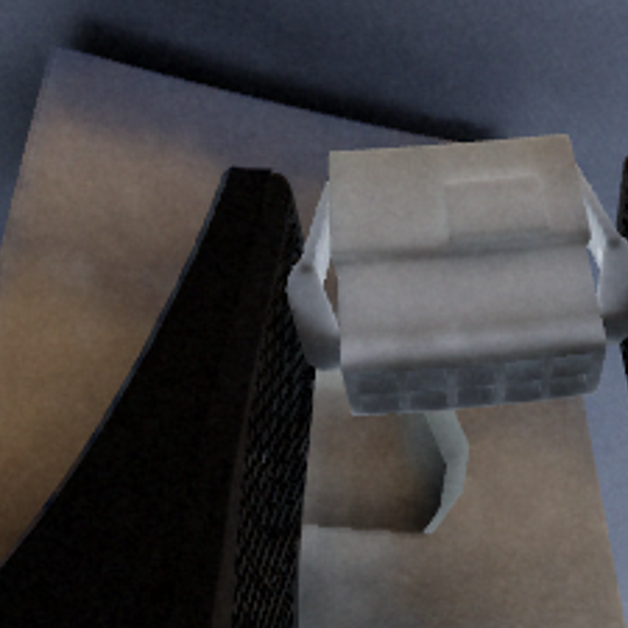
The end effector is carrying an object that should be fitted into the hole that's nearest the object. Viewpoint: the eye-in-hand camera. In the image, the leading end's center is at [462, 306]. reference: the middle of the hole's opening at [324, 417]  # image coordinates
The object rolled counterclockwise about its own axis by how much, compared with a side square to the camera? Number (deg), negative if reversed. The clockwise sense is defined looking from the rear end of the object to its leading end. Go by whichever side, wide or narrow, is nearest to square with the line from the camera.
4

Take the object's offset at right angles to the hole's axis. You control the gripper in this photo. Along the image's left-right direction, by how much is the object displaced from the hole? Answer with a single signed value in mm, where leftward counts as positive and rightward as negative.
-3.6 mm

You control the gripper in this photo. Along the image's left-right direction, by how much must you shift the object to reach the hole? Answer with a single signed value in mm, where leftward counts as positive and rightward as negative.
+3.6 mm

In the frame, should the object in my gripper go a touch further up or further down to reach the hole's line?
up

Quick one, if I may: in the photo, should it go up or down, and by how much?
Up, 1.4 mm

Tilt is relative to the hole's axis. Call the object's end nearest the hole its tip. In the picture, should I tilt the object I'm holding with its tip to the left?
Yes

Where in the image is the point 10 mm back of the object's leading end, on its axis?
[461, 251]

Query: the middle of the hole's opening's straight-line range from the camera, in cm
13.4 cm

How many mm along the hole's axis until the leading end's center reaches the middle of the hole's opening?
34.4 mm

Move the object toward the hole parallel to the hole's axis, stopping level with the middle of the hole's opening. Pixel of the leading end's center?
[351, 433]

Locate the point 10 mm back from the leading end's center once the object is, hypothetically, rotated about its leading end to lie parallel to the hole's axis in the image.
[506, 255]
